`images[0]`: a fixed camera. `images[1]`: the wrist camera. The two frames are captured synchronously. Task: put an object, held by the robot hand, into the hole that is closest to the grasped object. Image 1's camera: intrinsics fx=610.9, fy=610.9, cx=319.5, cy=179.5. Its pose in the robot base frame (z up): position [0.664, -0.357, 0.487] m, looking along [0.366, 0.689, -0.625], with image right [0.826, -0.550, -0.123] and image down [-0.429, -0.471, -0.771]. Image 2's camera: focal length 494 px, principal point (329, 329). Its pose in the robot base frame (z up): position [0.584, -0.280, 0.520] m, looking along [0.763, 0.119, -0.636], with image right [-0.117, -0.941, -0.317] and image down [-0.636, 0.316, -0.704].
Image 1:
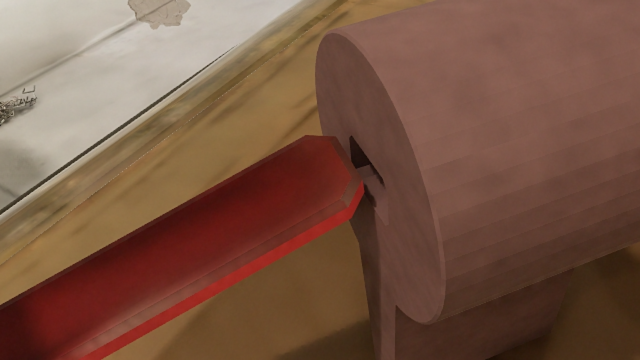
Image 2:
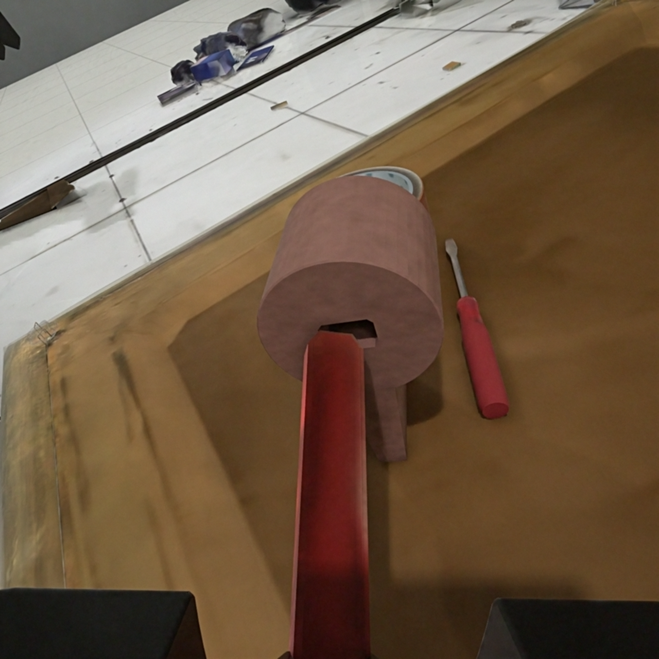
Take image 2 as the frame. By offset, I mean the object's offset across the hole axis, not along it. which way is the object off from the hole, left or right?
left
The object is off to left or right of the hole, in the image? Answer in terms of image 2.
Left
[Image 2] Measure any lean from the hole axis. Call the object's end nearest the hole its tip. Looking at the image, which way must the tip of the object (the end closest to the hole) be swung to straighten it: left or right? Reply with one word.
right
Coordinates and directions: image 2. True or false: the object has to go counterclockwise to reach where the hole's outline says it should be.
True.
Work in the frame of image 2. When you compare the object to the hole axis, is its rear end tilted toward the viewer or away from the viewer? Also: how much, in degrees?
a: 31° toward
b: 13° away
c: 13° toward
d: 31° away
b
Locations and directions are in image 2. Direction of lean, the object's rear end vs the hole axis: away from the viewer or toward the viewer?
away
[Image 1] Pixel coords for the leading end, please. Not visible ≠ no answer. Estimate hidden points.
(350, 164)
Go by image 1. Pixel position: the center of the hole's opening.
(368, 180)
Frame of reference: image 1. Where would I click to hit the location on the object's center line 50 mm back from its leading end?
(166, 265)
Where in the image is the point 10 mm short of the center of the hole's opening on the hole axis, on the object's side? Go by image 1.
(329, 193)
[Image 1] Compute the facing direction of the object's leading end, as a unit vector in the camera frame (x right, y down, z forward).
[0.88, -0.48, 0.04]
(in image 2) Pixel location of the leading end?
(333, 338)
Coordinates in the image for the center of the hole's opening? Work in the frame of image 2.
(348, 336)
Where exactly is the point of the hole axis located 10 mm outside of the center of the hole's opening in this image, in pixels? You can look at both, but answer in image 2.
(346, 355)
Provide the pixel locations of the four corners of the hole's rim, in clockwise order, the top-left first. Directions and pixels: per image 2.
(316, 326), (372, 318), (380, 346), (326, 352)
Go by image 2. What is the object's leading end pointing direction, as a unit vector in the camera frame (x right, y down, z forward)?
[0.03, -0.84, 0.55]
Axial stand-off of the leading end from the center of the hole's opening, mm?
2.2 mm
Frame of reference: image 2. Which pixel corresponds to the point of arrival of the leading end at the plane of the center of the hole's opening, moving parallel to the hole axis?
(334, 334)
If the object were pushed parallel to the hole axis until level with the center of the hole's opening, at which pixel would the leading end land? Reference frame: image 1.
(359, 162)
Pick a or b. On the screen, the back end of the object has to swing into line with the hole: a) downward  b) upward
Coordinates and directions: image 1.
b
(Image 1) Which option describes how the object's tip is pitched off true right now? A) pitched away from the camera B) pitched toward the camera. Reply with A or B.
B
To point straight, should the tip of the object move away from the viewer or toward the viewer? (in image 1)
away
